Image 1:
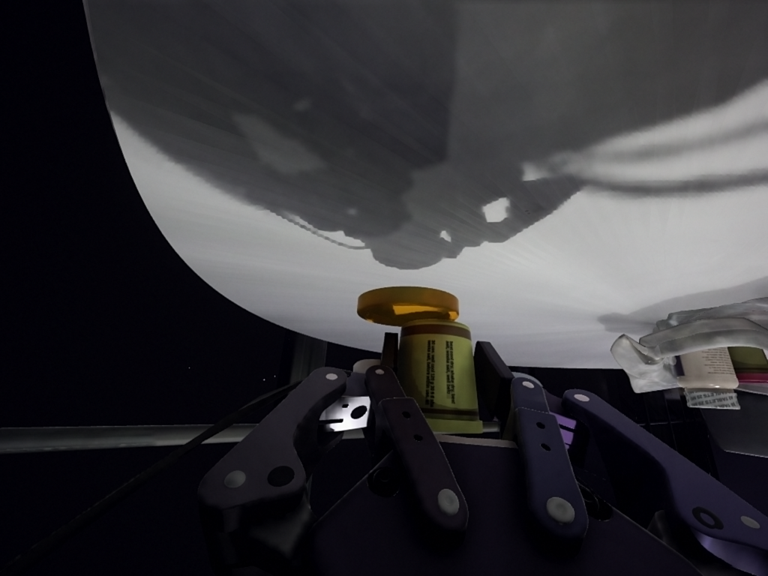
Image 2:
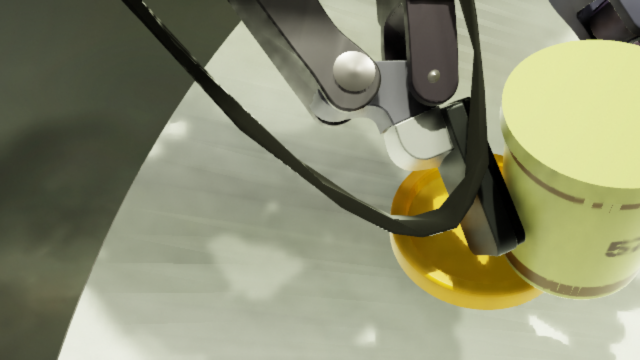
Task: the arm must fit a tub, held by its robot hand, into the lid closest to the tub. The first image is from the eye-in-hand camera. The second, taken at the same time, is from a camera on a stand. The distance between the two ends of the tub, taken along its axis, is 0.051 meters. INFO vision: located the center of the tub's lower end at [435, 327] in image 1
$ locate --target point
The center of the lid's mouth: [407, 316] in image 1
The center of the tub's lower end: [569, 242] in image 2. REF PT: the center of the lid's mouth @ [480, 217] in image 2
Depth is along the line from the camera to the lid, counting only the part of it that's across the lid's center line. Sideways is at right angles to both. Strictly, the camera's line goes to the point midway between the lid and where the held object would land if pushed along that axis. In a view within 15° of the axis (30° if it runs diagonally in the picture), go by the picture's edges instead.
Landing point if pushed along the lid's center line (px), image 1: [435, 325]
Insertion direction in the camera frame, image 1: [0.05, -0.94, 0.33]
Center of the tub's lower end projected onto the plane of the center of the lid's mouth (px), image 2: [568, 244]
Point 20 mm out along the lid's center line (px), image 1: [406, 357]
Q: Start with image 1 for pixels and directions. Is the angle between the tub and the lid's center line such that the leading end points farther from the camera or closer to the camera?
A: Farther
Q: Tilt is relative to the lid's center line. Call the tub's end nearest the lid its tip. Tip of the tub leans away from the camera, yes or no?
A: Yes
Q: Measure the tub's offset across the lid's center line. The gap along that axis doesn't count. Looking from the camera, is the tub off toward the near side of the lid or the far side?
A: Far side
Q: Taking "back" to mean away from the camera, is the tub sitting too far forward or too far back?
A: too far back
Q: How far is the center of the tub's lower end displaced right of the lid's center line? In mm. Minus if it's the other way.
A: +14.6
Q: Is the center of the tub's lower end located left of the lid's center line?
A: No
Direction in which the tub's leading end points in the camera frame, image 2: [0.07, 0.65, 0.76]
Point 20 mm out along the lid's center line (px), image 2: [489, 171]
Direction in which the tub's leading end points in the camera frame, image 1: [0.07, -0.93, 0.36]
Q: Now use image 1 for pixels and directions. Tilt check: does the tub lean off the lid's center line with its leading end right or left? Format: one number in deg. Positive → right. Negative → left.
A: 0
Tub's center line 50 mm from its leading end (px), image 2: [609, 108]
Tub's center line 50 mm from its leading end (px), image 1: [434, 426]
